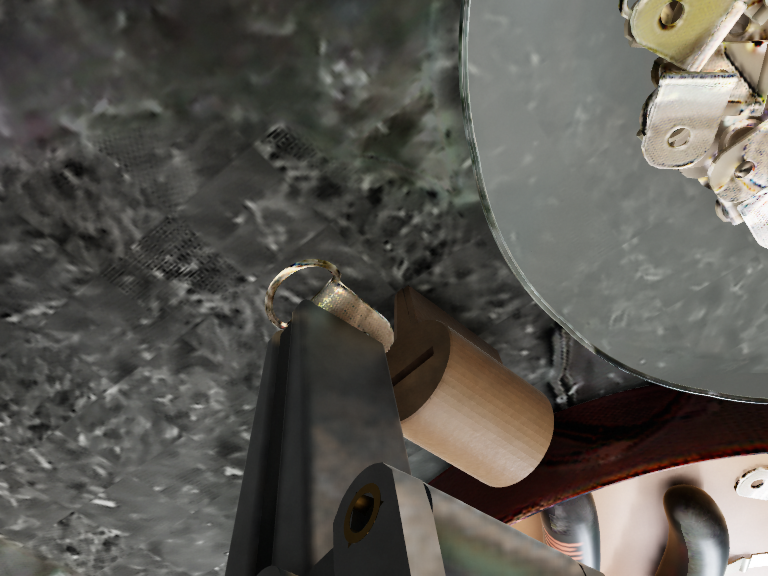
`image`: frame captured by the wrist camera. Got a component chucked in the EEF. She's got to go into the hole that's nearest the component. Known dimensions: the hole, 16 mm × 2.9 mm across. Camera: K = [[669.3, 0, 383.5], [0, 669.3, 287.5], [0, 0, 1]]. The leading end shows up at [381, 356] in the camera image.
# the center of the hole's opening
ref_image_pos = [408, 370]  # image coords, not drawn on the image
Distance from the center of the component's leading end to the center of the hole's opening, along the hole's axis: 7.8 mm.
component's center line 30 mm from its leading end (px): [277, 275]
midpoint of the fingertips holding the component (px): [326, 352]
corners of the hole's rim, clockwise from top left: [383, 384], [432, 345], [434, 354], [384, 393]
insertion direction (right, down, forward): [0.74, 0.51, 0.44]
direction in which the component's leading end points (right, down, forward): [0.70, 0.59, 0.41]
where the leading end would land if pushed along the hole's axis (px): [407, 372]
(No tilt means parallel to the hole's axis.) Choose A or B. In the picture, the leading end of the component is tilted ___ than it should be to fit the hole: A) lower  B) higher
A
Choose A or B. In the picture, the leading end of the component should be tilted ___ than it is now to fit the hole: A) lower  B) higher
B
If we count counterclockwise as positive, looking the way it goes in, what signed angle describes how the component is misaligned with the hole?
12°
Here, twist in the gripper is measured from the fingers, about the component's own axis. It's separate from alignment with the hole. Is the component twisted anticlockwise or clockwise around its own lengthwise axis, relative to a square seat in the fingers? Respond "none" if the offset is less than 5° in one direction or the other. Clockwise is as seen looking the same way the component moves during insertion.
anticlockwise
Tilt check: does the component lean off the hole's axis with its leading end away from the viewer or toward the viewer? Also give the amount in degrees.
toward, 1°
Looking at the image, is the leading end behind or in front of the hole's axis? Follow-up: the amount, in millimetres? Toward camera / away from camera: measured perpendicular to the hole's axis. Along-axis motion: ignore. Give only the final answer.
in front, 0.2 mm
